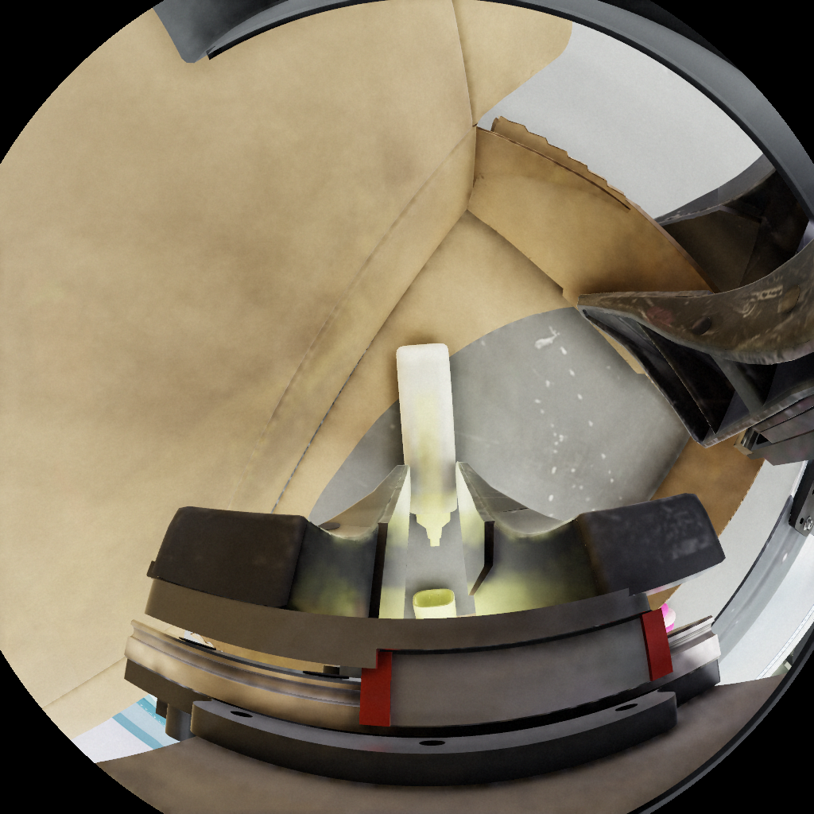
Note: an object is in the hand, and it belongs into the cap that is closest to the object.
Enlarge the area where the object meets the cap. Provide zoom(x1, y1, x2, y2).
zoom(350, 480, 500, 630)
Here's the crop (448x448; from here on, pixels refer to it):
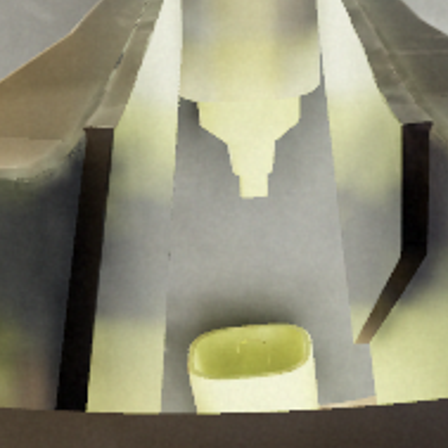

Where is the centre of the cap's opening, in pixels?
[249, 351]

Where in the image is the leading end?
[254, 195]

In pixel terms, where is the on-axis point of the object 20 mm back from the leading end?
[248, 95]

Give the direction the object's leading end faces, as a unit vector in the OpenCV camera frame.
[0.08, 0.98, 0.16]

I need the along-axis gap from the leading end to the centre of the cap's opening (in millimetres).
36.9 mm

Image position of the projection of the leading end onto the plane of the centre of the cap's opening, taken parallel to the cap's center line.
[277, 348]

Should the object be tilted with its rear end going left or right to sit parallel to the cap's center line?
left

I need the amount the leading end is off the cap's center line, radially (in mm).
5.3 mm
